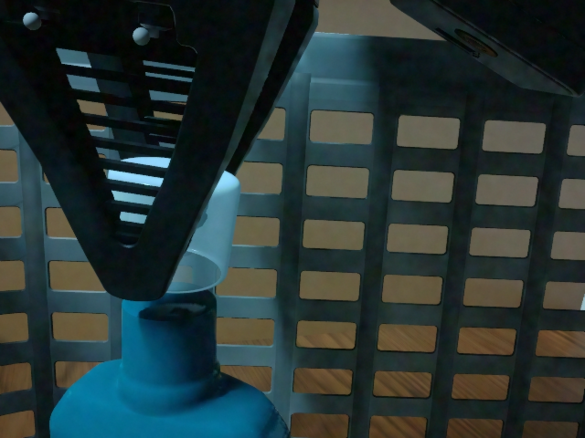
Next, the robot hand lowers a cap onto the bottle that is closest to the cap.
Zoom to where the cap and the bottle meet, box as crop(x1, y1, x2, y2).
crop(60, 210, 240, 390)
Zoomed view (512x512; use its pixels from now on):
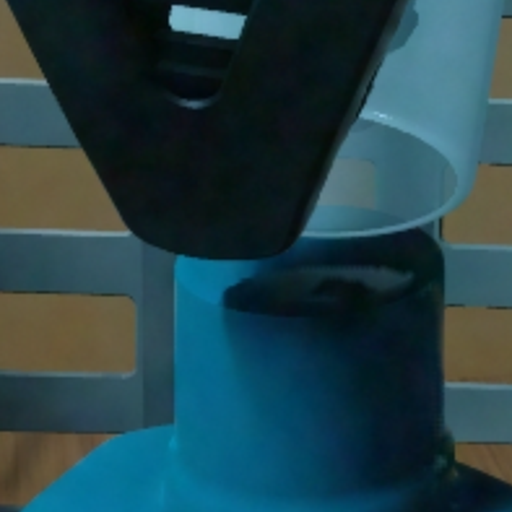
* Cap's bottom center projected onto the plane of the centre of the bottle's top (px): [302, 256]
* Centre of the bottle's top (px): [311, 248]
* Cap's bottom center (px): [301, 164]
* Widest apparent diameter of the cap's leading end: 357 px
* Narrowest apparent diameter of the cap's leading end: 137 px
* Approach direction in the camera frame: [-0.06, 0.96, 0.27]

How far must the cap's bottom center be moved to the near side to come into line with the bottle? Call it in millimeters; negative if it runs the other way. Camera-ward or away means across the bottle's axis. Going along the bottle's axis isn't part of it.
-1.7

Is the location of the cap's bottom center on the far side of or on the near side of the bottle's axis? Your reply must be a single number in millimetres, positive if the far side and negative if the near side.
-1.7

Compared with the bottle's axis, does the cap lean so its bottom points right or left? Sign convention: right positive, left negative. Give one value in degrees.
-6.2

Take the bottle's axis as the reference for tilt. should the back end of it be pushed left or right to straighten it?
left
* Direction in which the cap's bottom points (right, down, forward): [-0.17, 0.94, 0.28]
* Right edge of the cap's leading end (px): [473, 177]

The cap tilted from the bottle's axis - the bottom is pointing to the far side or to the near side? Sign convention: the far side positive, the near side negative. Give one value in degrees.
2.4

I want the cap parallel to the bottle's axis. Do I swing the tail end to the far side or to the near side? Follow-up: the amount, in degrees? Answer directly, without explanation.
Far side, 2.4°
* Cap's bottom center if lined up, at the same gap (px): [311, 157]
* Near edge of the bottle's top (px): [312, 307]
